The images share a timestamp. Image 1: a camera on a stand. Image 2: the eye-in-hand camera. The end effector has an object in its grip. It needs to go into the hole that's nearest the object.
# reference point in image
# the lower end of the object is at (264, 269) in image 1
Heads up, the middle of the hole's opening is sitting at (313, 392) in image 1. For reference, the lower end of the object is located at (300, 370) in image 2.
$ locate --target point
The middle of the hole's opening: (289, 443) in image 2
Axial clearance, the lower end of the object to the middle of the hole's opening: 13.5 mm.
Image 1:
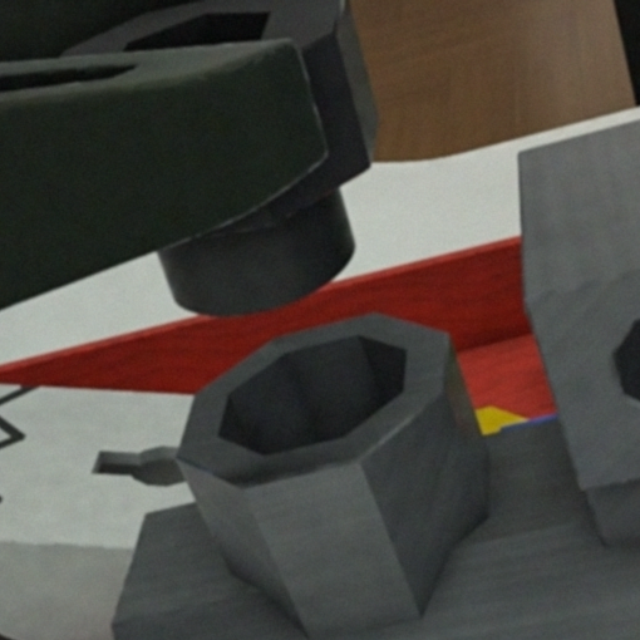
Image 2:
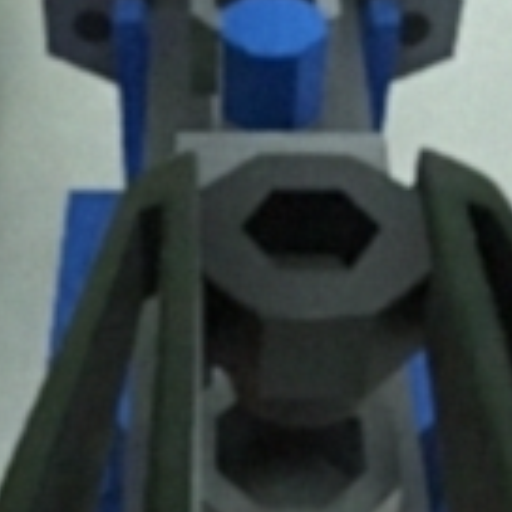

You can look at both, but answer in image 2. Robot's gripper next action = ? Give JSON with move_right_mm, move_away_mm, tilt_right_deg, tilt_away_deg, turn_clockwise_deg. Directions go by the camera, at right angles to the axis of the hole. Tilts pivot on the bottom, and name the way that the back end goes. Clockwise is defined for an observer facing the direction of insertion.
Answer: {"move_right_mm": -0.4, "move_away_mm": -0.2, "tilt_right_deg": 1, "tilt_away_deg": -4, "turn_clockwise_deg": 0}
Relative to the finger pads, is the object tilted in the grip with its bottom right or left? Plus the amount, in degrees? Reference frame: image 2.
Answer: left, 0.5°
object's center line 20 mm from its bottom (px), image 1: (195, 53)
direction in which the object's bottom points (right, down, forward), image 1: [0.22, 0.81, 0.54]
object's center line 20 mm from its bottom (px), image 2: (310, 234)
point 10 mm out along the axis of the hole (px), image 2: (294, 391)
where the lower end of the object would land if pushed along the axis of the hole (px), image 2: (293, 442)
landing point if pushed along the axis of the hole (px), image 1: (314, 395)
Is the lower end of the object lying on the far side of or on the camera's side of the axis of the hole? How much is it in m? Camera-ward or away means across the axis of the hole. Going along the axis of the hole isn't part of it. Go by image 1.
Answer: camera's side, 0.001 m
